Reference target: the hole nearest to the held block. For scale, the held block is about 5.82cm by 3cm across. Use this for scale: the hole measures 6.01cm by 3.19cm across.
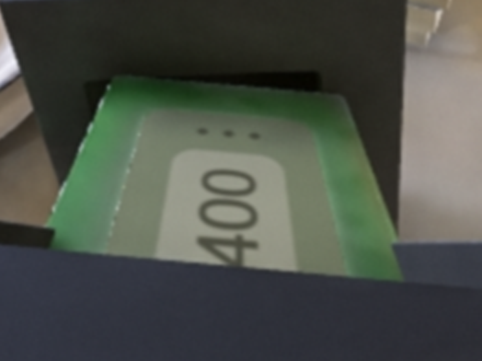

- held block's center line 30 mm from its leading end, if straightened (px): [216, 261]
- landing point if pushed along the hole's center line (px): [224, 122]

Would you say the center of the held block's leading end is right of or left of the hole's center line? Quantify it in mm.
right, 4.7 mm
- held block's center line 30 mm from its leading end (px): [221, 223]
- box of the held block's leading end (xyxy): [106, 72, 344, 202]
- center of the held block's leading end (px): [224, 138]

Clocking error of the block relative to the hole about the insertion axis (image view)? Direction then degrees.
CW 10 deg

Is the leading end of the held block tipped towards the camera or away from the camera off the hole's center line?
away

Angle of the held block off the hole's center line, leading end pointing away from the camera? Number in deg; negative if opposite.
+19
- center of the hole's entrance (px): [206, 120]

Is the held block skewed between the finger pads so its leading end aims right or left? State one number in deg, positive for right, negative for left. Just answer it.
0

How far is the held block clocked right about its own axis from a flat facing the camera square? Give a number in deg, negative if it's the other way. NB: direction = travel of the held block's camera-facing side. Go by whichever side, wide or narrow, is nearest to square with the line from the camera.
+3
